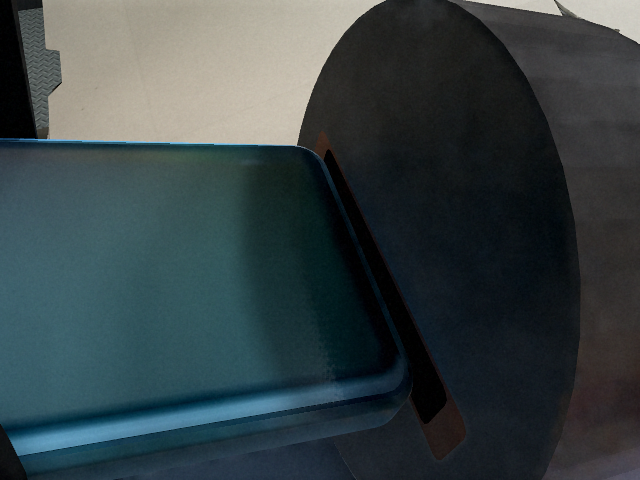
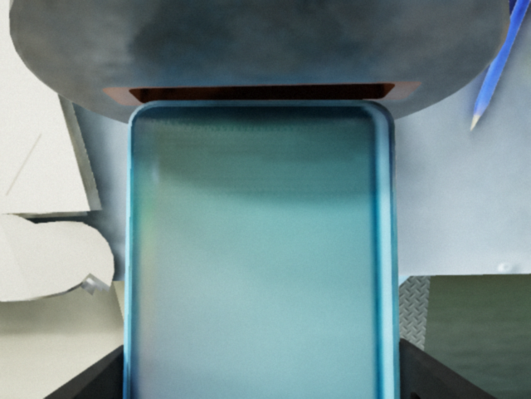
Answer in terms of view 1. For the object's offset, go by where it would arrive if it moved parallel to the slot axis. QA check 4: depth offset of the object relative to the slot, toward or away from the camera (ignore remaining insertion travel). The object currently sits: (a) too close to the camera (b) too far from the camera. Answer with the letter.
a
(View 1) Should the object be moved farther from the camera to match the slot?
Yes
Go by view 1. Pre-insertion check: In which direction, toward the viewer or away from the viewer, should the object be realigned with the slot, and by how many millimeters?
Away from the viewer, 1.3 mm
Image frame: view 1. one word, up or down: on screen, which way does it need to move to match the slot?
down
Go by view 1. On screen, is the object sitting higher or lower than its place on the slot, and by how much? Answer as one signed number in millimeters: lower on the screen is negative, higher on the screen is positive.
+1.1 mm
